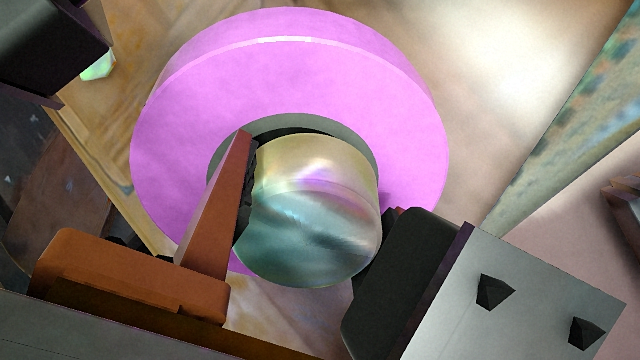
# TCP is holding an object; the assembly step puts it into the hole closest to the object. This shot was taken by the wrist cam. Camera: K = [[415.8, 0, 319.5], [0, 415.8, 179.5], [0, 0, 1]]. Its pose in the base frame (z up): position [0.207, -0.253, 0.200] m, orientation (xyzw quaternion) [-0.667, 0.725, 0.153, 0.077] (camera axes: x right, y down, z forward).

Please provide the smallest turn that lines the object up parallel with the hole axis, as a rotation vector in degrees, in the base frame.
[3, -2, 2]
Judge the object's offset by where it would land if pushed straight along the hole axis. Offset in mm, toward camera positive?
0.9 mm
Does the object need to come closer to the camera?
No.
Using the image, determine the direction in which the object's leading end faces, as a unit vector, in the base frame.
[0.57, 0.19, -0.80]
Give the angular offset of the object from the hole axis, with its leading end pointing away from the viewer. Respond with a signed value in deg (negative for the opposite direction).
1
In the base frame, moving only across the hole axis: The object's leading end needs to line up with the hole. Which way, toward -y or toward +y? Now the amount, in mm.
+y, 4.5 mm
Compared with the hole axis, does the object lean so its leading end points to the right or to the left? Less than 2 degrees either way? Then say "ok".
right
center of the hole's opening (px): (293, 188)
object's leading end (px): (307, 192)
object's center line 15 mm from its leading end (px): (305, 225)
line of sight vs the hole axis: 42 degrees
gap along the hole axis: 3.5 mm
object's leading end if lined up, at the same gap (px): (293, 195)
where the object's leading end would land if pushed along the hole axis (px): (306, 186)
